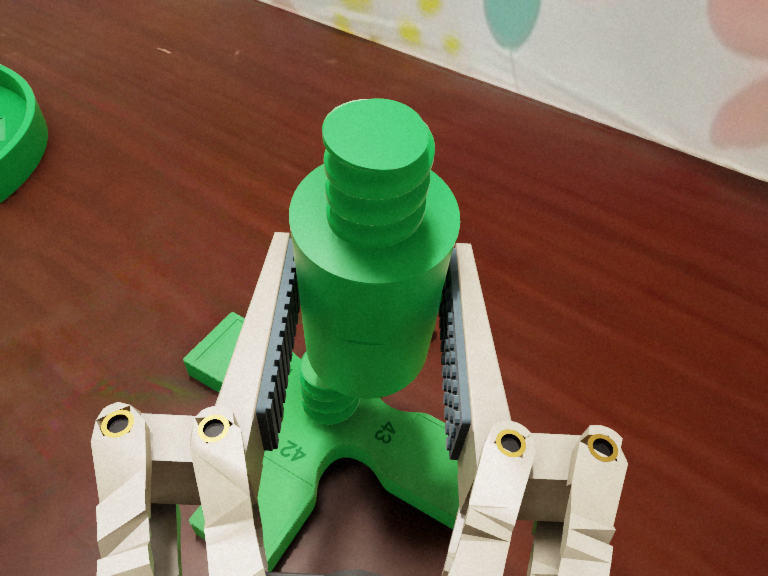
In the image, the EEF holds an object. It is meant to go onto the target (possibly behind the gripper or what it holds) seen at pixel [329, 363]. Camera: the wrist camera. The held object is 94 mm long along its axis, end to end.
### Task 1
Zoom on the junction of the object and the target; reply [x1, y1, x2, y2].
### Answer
[210, 60, 640, 490]
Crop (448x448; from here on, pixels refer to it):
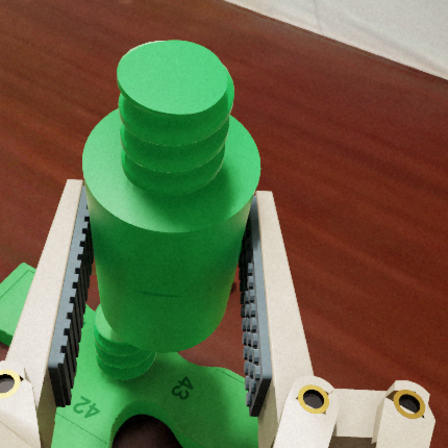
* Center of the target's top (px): (124, 316)
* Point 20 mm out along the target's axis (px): (122, 282)
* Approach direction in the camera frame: [-0.05, 0.68, 0.73]
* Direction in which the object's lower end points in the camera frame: [-0.05, 0.55, 0.83]
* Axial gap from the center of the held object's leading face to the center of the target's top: 21.1 mm
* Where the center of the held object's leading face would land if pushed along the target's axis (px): (162, 329)
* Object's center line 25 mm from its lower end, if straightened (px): (166, 241)

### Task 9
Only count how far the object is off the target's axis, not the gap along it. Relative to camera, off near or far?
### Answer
Near

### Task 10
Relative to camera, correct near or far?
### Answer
Far

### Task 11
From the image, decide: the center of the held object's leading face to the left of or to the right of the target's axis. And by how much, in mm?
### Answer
13.8 mm right

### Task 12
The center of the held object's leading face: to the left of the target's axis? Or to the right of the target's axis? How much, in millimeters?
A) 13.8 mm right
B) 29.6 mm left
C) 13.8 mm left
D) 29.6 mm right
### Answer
A

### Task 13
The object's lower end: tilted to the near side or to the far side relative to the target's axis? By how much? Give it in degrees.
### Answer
9° to the far side
